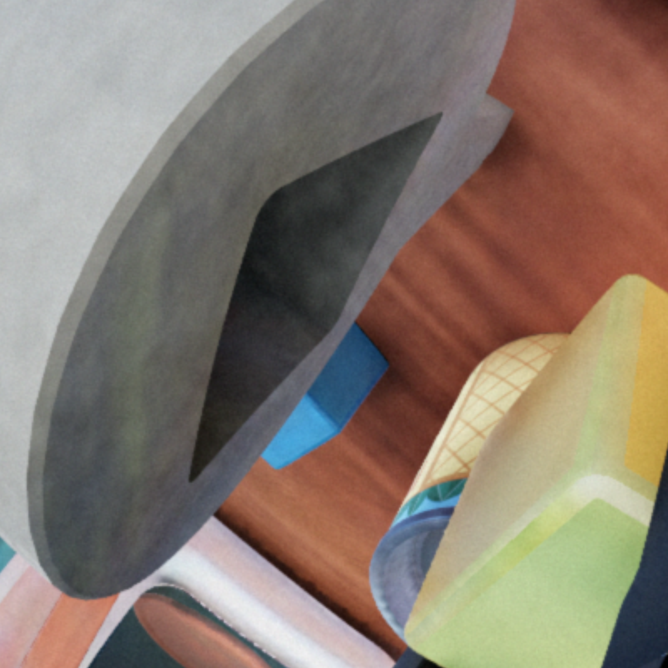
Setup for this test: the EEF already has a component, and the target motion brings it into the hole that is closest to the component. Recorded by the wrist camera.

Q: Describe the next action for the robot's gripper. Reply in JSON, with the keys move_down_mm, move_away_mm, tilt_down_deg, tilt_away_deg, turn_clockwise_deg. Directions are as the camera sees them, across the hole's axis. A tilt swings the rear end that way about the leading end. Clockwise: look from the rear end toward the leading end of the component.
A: {"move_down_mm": -2.4, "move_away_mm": 7.9, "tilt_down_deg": 0, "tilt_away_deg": -1, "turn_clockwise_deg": 0}
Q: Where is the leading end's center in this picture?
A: (512, 448)
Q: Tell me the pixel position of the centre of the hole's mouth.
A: (312, 286)
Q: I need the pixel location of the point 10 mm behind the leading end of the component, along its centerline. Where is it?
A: (605, 505)
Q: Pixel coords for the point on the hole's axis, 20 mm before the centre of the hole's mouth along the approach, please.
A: (479, 396)
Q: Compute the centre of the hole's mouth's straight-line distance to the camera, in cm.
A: 6.2 cm
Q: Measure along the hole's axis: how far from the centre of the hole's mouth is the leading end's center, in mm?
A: 24.2 mm
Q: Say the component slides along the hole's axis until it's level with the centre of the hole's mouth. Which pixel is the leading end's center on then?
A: (279, 296)
